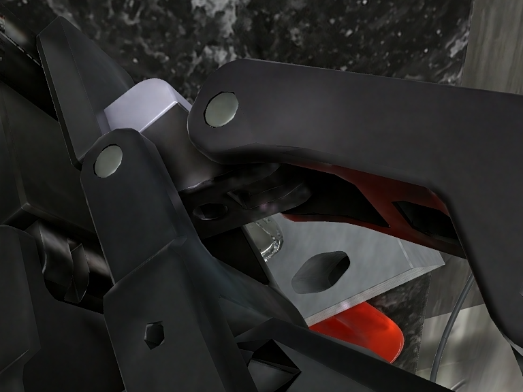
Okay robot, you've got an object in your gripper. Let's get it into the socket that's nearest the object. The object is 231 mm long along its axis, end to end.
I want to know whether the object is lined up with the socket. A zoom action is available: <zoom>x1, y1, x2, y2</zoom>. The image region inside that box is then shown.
<zoom>210, 200, 390, 380</zoom>
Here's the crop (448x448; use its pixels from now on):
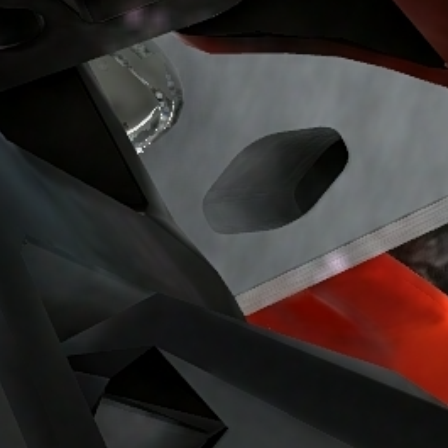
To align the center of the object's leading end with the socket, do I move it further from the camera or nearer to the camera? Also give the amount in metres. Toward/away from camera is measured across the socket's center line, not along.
0.0100 m nearer
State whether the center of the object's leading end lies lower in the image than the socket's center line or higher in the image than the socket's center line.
higher
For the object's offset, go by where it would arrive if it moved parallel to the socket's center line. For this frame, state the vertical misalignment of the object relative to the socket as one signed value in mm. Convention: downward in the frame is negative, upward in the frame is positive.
+6.5 mm
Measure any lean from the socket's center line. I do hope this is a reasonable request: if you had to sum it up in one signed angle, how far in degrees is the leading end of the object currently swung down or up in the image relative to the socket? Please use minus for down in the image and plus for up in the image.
-24.2°
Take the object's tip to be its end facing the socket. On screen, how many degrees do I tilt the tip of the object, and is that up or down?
24.2°, up
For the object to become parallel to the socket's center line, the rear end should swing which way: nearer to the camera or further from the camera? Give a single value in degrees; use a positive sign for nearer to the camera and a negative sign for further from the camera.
2.9
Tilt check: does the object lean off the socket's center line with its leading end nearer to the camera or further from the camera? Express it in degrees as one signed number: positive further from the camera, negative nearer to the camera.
-2.9
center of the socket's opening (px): (273, 181)
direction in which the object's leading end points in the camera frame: [0.51, 0.47, 0.72]
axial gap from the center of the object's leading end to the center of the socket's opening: 0.0180 m
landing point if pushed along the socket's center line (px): (204, 138)
